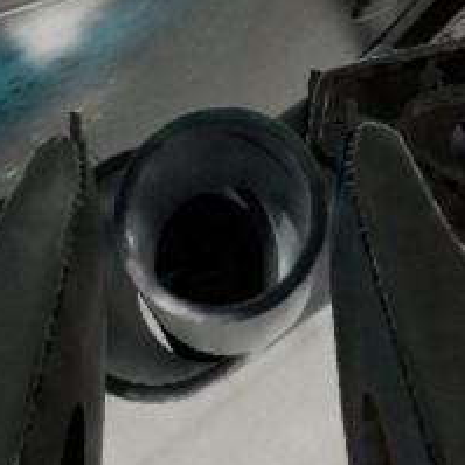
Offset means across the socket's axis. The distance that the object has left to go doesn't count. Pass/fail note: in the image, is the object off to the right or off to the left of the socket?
Off to the right

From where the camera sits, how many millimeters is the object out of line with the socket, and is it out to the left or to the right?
8.5 mm, to the right

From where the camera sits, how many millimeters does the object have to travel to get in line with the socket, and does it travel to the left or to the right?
8.5 mm, to the left

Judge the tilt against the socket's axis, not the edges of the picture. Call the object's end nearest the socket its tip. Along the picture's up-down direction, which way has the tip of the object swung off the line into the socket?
Downward

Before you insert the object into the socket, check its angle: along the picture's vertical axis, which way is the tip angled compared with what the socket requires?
Down

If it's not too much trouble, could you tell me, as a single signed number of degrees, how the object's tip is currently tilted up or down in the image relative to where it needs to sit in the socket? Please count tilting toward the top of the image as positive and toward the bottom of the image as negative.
-7.9°

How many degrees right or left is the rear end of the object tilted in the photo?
3.4° right.

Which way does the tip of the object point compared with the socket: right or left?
Left

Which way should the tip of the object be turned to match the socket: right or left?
Right
